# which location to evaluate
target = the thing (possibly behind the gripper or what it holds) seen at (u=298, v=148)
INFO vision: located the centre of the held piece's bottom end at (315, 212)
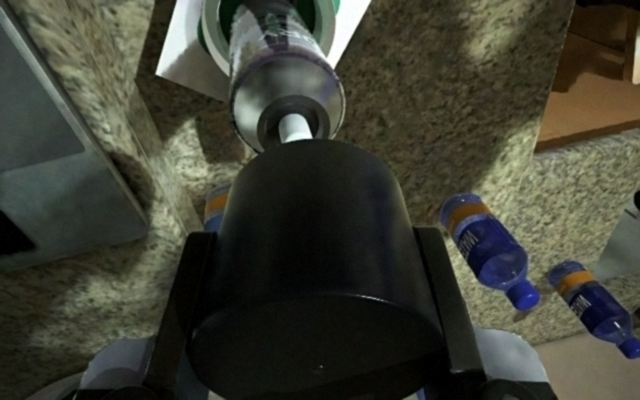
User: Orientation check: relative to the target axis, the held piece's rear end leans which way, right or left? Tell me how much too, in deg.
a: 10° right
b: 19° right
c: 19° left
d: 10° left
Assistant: d

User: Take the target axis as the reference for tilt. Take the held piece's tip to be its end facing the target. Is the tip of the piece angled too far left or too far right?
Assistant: Too far right
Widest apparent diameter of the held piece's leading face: 174 px
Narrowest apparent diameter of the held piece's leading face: 129 px
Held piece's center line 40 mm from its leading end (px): (317, 338)
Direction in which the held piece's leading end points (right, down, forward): [-0.02, -0.65, 0.76]
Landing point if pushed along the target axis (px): (298, 147)
